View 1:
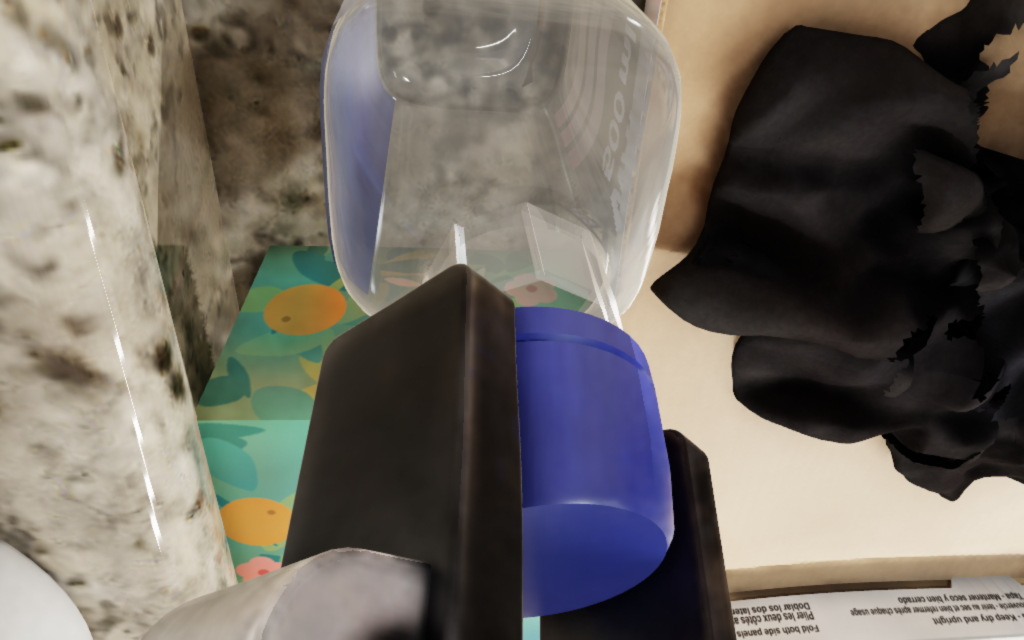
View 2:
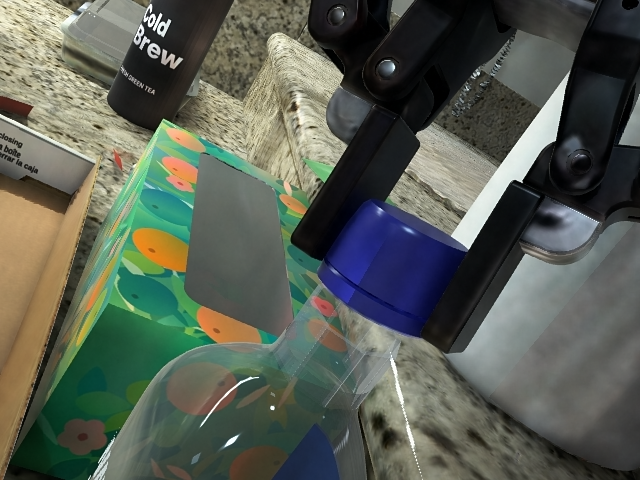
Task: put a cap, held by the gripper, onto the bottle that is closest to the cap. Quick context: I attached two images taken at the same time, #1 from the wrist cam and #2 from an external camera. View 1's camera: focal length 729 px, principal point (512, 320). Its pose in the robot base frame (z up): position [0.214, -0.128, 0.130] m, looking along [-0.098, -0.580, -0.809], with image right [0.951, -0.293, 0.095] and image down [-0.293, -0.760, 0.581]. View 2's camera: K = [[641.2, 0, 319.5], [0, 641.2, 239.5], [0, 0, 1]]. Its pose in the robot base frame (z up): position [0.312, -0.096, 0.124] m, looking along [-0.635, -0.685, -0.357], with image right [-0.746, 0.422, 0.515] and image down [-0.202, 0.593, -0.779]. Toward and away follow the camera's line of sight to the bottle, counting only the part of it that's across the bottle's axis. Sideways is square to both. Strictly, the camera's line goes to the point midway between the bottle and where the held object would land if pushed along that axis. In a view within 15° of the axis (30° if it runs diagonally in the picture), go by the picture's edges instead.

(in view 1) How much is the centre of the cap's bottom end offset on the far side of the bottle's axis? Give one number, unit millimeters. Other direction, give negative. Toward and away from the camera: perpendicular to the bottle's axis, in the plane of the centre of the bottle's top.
0.4

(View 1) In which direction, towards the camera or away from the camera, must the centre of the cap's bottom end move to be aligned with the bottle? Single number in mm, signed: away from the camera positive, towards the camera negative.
-0.4

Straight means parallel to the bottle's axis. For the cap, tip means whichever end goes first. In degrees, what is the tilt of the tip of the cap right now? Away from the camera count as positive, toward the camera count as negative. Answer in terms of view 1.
-11°

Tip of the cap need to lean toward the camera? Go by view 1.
No
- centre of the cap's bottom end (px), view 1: (515, 393)
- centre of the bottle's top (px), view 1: (528, 359)
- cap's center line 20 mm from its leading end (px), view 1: (539, 553)
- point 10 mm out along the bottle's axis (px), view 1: (538, 414)
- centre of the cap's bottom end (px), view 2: (375, 304)
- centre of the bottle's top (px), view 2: (356, 320)
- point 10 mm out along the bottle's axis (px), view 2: (379, 288)
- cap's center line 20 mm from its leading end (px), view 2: (416, 230)
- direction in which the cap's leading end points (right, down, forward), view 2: [-0.45, 0.87, 0.20]
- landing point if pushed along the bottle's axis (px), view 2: (363, 321)
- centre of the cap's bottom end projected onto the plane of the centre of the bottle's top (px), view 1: (510, 364)
